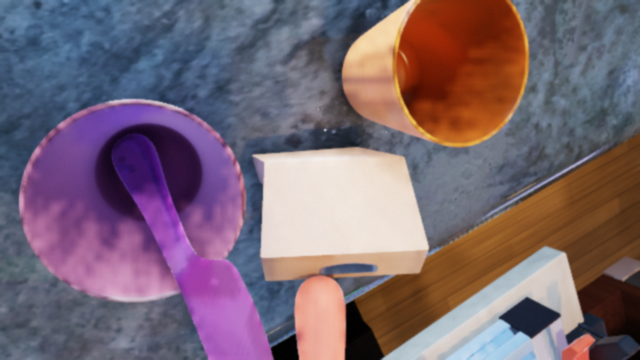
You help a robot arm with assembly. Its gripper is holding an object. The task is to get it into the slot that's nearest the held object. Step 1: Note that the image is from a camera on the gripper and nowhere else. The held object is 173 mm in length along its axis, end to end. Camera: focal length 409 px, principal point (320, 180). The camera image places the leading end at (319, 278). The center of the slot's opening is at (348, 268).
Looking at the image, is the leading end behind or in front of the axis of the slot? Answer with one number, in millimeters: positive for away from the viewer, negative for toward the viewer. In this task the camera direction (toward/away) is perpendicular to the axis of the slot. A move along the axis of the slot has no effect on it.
4.4
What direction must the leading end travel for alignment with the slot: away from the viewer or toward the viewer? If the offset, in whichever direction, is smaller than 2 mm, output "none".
Toward
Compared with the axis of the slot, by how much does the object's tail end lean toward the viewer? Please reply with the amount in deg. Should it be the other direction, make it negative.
3
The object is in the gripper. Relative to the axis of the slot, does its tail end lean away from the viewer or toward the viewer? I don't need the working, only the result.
Toward
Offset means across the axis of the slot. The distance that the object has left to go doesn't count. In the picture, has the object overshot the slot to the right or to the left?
It has overshot to the left.
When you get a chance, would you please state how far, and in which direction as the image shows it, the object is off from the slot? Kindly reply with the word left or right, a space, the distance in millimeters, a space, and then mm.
left 13.8 mm
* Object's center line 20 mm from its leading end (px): (321, 319)
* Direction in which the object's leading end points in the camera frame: [-0.04, -0.71, 0.70]
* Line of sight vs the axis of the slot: 61°
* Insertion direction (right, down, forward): [-0.06, -0.75, 0.66]
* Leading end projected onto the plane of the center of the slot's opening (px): (319, 275)
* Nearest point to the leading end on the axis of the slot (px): (348, 271)
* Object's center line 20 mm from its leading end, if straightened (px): (322, 320)
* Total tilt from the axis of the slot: 3°
